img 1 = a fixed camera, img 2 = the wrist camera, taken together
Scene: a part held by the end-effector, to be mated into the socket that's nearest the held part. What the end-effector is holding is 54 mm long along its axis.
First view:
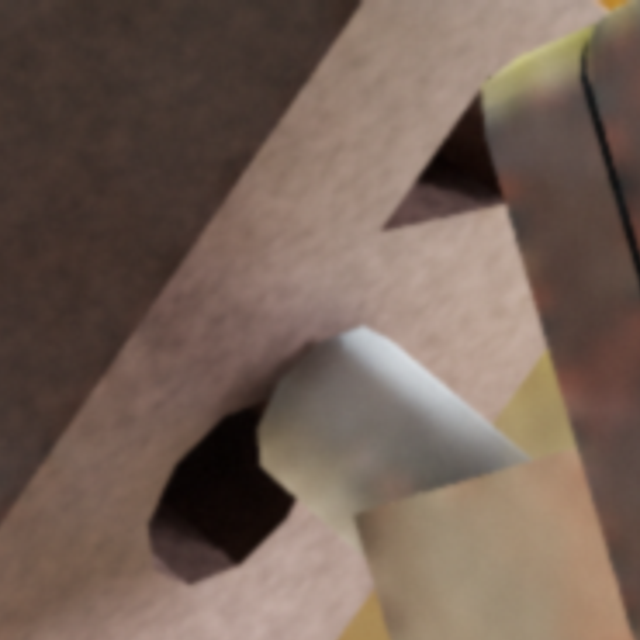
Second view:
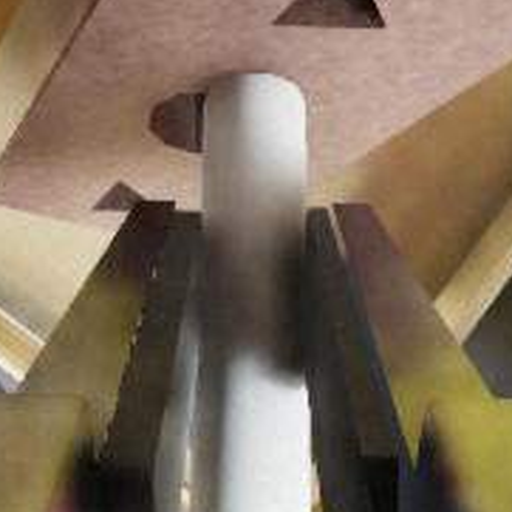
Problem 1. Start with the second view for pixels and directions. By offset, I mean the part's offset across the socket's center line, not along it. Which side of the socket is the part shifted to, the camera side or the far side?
The camera side, 6.2 mm.
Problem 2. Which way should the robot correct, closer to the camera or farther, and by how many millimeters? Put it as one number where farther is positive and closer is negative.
+6.2 mm
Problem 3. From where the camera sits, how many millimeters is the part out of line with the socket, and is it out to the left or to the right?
6.1 mm, to the right
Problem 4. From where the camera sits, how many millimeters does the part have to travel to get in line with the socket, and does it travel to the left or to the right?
6.1 mm, to the left
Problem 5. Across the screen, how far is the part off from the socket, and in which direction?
6.1 mm to the right
